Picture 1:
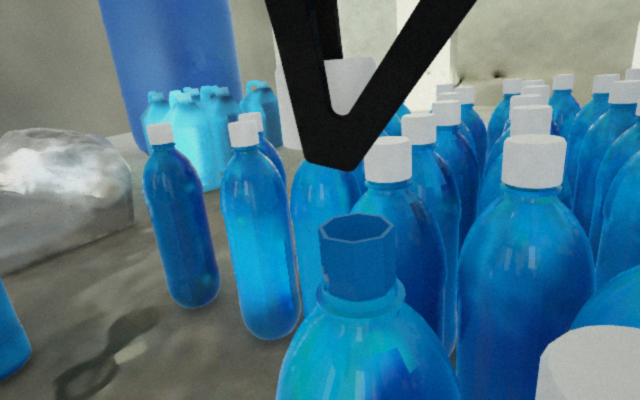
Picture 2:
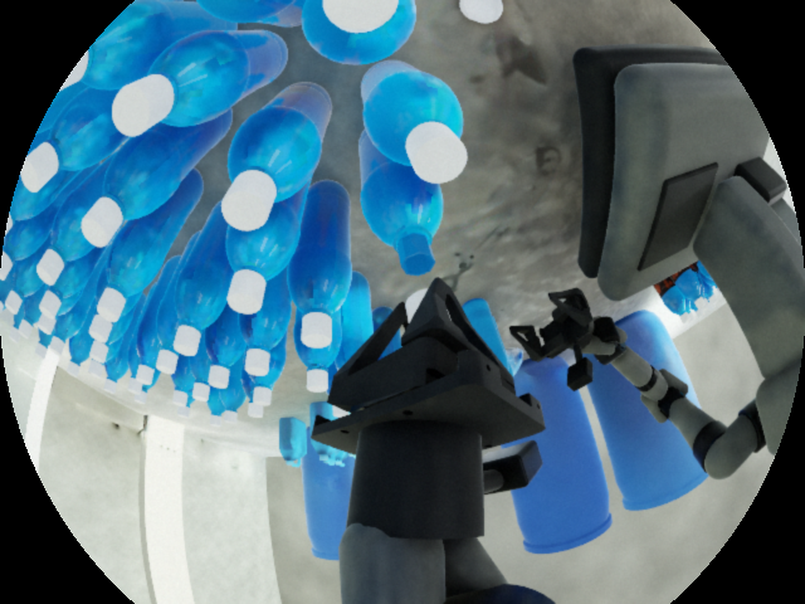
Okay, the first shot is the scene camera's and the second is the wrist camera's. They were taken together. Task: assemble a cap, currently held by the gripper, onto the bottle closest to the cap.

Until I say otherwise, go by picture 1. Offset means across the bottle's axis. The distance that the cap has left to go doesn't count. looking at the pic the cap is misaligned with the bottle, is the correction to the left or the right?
to the right

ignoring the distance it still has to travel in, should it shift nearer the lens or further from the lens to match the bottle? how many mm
nearer the lens, 5.7 mm
